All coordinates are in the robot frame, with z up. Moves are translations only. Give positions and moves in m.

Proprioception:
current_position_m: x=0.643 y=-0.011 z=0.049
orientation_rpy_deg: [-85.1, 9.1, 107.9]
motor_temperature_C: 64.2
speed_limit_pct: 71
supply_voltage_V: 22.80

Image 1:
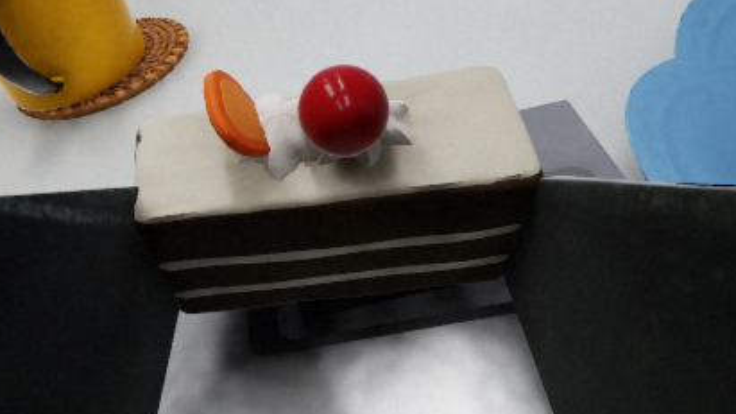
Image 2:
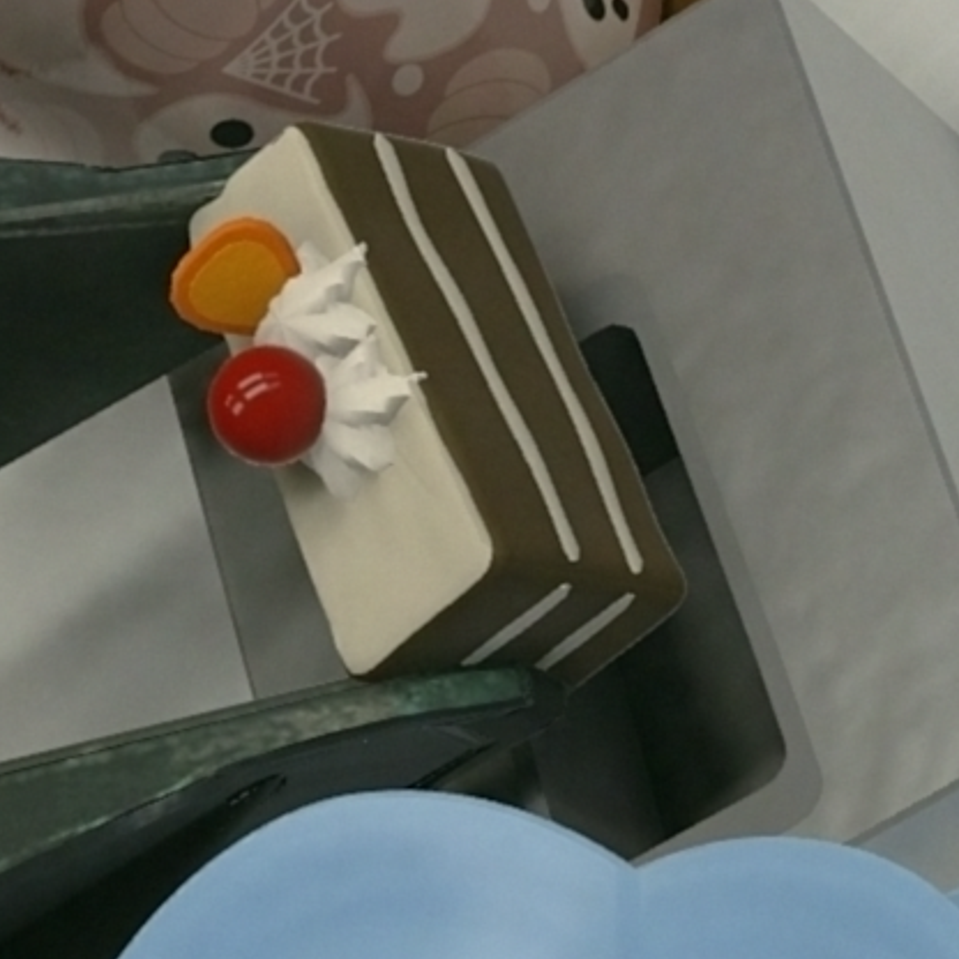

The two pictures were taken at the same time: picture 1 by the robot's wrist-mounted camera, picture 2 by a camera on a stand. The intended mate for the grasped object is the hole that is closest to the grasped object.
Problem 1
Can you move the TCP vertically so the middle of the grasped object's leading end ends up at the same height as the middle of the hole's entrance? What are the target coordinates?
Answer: x=0.643 y=-0.011 z=0.040
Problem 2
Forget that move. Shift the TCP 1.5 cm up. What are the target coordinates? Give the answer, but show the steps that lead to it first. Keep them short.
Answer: Now at x=0.643 y=-0.011 z=0.049
Move by x=0.000 y=0.000 z=0.015
x: 0.643 + 0.000 = 0.643
y: -0.011 + 0.000 = -0.011
z: 0.049 + 0.015 = 0.064
=> x=0.643 y=-0.011 z=0.064
